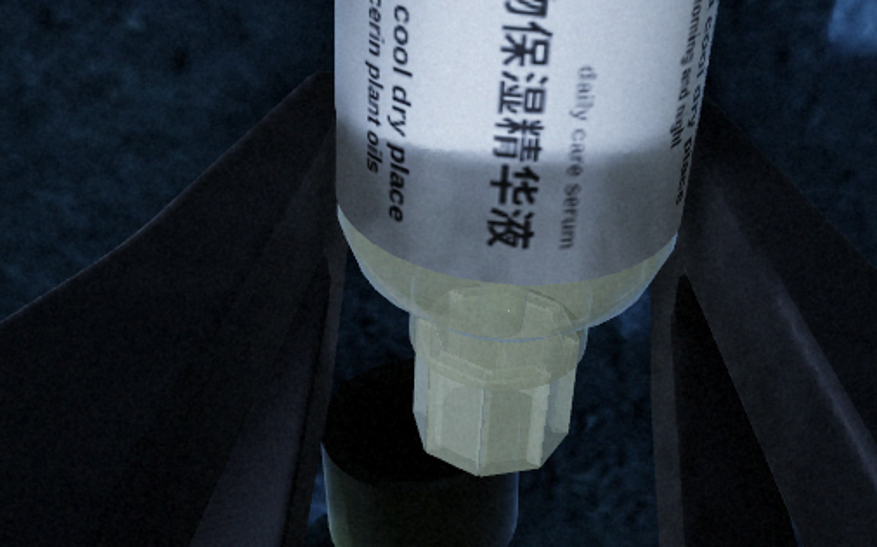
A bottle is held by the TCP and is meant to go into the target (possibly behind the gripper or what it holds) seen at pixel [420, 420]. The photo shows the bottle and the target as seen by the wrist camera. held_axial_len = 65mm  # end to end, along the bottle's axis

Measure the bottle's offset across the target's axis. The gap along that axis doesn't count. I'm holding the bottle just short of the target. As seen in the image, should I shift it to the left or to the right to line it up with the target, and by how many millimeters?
To the left, 6 mm

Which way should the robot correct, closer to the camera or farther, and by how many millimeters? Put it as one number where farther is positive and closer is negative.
+2 mm

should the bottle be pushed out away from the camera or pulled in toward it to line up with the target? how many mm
pushed out away from the camera, 2 mm

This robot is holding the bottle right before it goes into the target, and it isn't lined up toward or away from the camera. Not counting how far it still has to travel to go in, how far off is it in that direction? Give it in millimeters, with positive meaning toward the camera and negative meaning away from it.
+2 mm

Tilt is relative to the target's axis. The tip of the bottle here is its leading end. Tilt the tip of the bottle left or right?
Right

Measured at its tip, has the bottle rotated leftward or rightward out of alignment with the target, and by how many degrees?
Leftward, 4°
